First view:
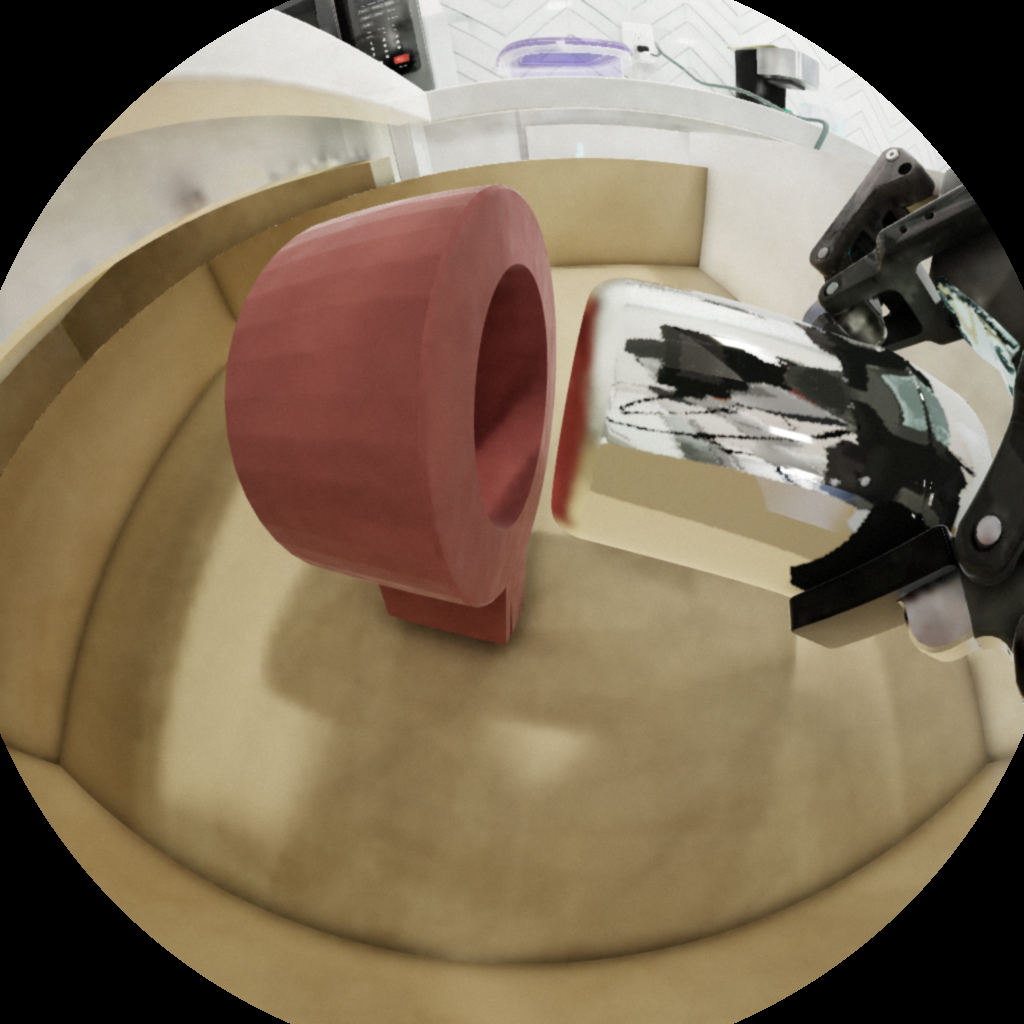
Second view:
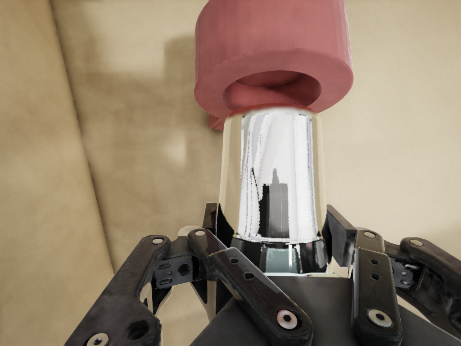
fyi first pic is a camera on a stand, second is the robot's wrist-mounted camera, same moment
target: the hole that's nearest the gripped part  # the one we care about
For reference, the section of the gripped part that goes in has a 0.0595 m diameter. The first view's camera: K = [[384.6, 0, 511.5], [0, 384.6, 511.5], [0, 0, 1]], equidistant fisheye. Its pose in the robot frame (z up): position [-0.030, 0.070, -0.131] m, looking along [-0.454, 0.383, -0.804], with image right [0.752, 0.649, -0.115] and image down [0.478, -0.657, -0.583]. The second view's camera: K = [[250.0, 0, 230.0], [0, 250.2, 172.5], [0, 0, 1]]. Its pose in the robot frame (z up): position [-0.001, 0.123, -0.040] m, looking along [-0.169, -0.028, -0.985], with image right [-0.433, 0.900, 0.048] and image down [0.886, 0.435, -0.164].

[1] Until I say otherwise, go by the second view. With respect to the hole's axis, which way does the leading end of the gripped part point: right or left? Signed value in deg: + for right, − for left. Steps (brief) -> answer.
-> Leading end at [271, 116]
50 mm back along its center line: [270, 197]
If it were straight, that would be at [274, 197]
The difference has a component of 3.8 px left
At about 1.71 px/mm, that's 3.8 / 1.71 = 2.2 mm
Its rear end leans asin(2.2 / 50) = 3° that way, so its leading end points right
Final answer: 3

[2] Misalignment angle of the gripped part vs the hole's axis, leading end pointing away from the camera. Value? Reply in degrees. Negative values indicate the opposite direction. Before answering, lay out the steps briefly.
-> If it were straight, the gripped part would be seen about 68° from end-on
It's seen about 74° from end-on
Its rear end leans 74 - 68 = 6° farther from the camera, so its leading end points closer to the camera
Final answer: -6

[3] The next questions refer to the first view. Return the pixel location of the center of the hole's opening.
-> [522, 397]

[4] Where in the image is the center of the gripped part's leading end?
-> [574, 402]

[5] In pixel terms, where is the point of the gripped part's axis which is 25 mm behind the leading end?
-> [682, 426]

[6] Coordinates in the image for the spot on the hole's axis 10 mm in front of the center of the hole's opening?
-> [565, 401]

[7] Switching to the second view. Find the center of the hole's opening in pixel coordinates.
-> [270, 97]

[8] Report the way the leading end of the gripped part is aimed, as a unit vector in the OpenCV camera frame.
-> [0.01, -1.00, 0.06]

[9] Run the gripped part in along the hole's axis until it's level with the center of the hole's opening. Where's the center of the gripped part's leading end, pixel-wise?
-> [270, 98]

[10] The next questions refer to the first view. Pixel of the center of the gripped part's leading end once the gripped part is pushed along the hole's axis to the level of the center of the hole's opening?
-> [522, 397]
